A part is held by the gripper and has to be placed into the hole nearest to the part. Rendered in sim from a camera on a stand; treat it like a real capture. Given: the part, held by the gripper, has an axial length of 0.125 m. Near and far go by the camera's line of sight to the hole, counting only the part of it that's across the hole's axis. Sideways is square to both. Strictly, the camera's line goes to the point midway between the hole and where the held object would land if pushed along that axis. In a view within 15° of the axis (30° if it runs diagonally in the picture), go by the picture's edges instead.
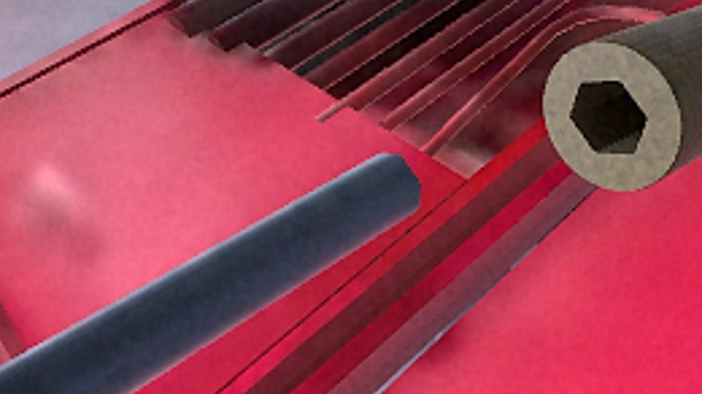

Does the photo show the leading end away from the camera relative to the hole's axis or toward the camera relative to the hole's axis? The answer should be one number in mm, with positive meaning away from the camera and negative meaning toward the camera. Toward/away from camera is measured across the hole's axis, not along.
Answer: 3.4

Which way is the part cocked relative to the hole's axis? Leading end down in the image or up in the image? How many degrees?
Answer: 7 degrees up

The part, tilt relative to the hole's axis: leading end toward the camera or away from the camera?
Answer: toward

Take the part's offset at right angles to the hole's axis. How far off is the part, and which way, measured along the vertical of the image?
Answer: 2.5 mm toward the top

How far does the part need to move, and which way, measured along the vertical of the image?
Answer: 2.5 mm toward the bottom

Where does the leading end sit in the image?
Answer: (399,180)

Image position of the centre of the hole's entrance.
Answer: (606,117)

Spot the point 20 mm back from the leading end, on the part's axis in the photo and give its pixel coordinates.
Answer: (206,298)

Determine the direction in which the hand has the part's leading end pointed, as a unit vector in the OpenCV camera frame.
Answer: [0.74, -0.37, 0.56]

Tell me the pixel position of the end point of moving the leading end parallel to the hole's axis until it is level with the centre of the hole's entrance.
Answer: (574,107)
